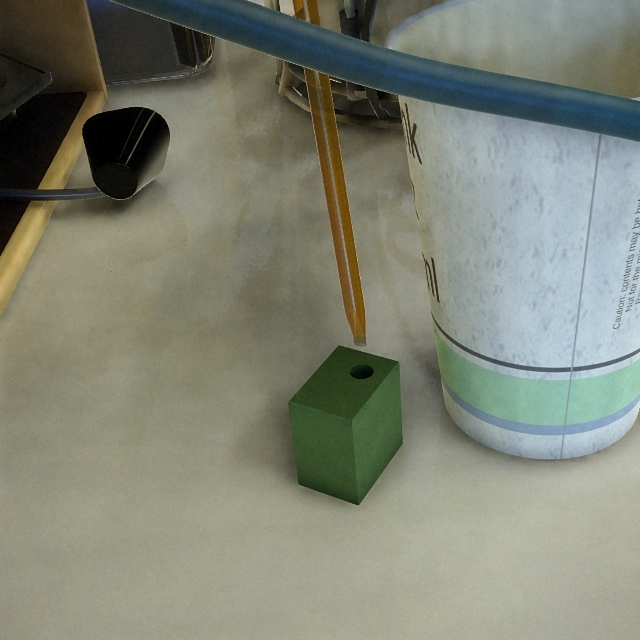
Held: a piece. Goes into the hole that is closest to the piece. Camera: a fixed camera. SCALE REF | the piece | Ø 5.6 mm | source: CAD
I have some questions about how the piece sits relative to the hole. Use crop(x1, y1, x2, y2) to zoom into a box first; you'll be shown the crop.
crop(280, 240, 470, 430)
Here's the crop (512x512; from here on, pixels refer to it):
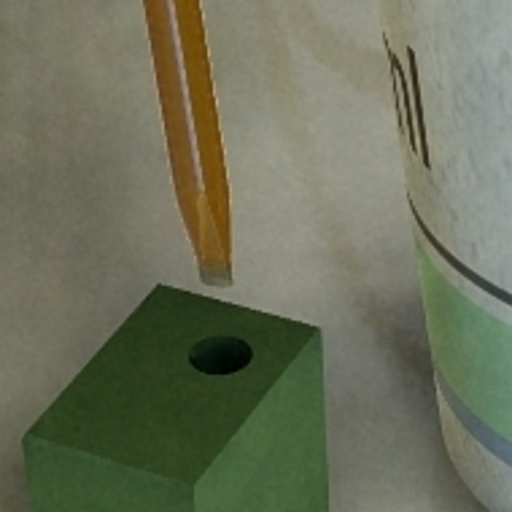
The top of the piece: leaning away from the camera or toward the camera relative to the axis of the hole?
away
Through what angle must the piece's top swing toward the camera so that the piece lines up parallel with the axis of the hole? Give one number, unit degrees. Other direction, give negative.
+7
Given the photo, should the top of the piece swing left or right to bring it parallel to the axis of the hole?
right
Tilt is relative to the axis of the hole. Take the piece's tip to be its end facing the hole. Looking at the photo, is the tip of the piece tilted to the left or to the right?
To the right.
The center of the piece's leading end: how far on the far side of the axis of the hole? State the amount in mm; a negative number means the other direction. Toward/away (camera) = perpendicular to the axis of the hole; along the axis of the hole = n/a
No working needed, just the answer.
-0.7
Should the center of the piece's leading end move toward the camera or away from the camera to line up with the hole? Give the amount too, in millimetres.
away, 0.7 mm
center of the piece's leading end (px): (216, 282)
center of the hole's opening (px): (220, 355)
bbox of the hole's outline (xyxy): [188, 335, 252, 375]
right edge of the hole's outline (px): (252, 352)
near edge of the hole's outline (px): (221, 375)
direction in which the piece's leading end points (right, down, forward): [0.16, 0.87, 0.46]
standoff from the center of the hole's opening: 9.9 mm
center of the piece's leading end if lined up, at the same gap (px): (215, 278)
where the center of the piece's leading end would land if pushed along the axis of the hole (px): (222, 359)
